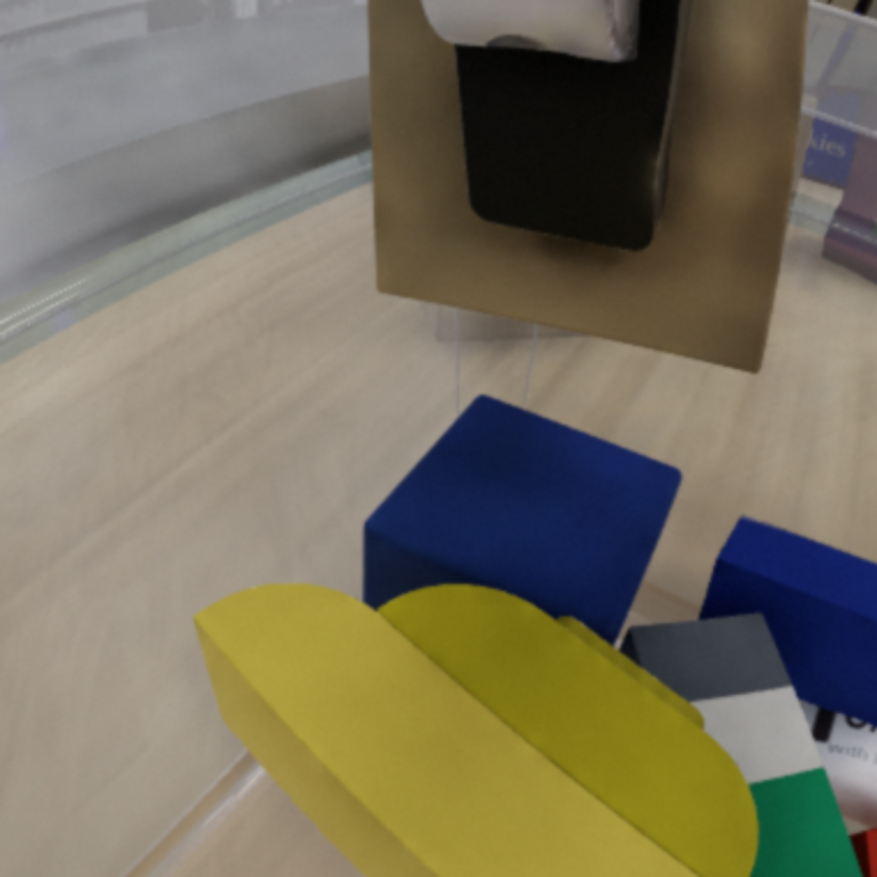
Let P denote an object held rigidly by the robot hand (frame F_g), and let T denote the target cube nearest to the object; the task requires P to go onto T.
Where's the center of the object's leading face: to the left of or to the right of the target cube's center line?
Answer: right
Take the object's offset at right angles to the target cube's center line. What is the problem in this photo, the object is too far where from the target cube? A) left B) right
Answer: B
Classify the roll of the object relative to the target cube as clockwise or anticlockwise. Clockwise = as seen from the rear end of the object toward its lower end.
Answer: clockwise
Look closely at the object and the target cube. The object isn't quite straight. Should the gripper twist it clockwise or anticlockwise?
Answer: anticlockwise
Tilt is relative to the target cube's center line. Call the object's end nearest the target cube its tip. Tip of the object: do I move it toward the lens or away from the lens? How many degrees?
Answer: Away from the lens, 6°
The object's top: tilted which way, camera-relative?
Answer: Away from the camera.
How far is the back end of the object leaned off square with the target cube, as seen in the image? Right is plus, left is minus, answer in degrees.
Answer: -8°
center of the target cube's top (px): (538, 493)
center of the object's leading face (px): (601, 269)
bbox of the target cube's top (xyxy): [359, 388, 686, 637]
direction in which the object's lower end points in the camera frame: [0.05, 0.87, 0.50]
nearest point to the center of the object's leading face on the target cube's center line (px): (587, 266)
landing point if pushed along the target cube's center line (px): (550, 496)
